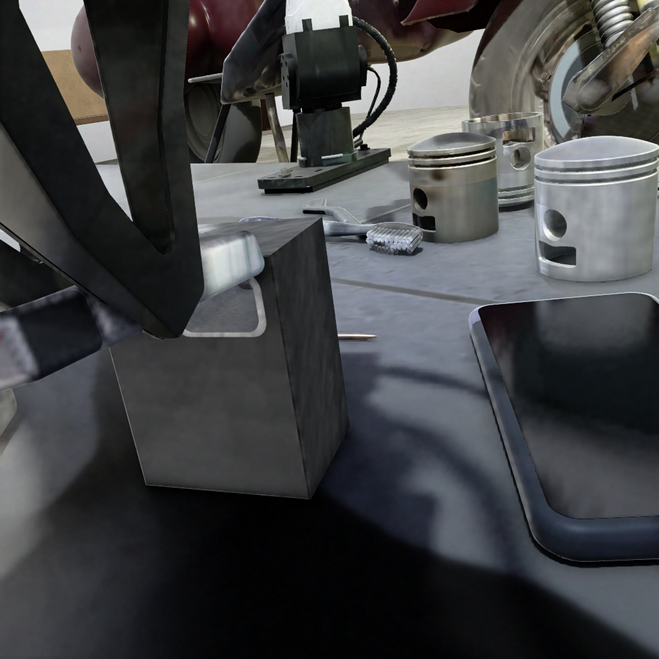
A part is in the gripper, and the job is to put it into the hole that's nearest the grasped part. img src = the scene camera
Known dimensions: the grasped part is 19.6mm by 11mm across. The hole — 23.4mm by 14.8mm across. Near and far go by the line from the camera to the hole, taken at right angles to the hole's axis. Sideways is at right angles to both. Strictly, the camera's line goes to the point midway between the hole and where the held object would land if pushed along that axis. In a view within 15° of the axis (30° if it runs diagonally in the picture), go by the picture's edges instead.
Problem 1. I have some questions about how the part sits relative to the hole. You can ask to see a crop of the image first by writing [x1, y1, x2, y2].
[0, 40, 340, 380]
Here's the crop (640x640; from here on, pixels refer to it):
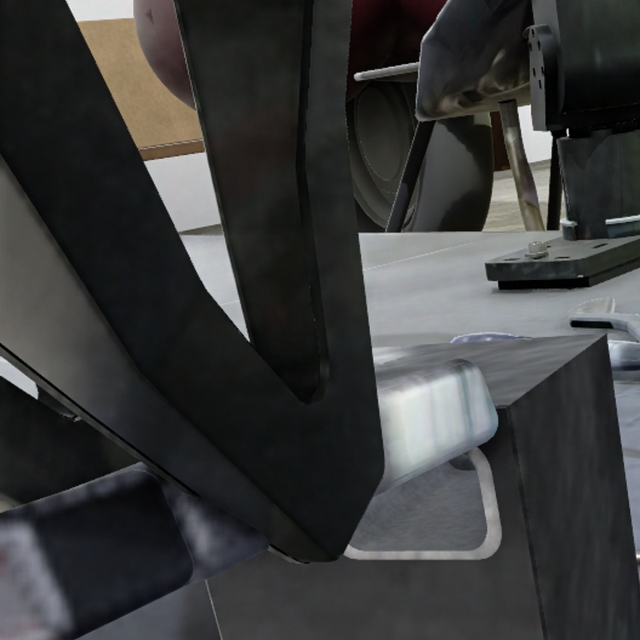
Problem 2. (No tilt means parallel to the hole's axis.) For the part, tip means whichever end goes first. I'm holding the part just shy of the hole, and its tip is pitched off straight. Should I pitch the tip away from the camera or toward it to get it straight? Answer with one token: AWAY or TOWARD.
TOWARD
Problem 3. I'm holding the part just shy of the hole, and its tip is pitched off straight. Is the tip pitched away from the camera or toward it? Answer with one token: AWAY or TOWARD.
AWAY
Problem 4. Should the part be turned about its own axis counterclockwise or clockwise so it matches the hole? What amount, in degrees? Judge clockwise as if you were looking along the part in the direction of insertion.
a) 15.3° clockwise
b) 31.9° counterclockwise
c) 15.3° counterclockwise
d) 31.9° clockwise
a
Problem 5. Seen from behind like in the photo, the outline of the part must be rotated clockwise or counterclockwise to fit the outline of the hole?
clockwise
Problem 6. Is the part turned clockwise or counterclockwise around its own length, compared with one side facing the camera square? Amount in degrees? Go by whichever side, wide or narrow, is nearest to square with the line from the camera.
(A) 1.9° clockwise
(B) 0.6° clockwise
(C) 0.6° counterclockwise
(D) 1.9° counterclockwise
A
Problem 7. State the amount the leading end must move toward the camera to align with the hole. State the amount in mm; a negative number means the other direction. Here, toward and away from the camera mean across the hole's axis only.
-14
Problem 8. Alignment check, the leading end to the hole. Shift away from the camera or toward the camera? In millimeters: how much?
away, 14 mm
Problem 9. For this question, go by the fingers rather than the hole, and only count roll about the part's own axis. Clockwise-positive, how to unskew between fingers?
+14.2°
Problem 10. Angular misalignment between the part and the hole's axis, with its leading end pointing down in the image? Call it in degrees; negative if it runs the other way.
+5.3
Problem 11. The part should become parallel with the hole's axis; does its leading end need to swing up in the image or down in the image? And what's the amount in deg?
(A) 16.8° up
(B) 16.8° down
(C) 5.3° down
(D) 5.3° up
D
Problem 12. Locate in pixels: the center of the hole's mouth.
[405, 501]
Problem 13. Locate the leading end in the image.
[432, 414]
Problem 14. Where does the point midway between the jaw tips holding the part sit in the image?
[242, 516]
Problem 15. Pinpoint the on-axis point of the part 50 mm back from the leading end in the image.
[190, 511]
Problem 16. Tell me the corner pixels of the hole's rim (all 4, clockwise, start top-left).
[320, 452], [473, 447], [491, 550], [342, 551]
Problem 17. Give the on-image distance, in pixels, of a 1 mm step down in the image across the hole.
7.3
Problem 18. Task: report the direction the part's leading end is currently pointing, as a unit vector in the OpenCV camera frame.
[0.31, -0.28, 0.91]
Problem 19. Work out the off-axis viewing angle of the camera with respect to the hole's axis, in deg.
34.6°
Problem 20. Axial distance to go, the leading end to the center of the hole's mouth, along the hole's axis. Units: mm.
4 mm
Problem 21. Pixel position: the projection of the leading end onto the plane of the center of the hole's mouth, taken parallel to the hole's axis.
[444, 406]
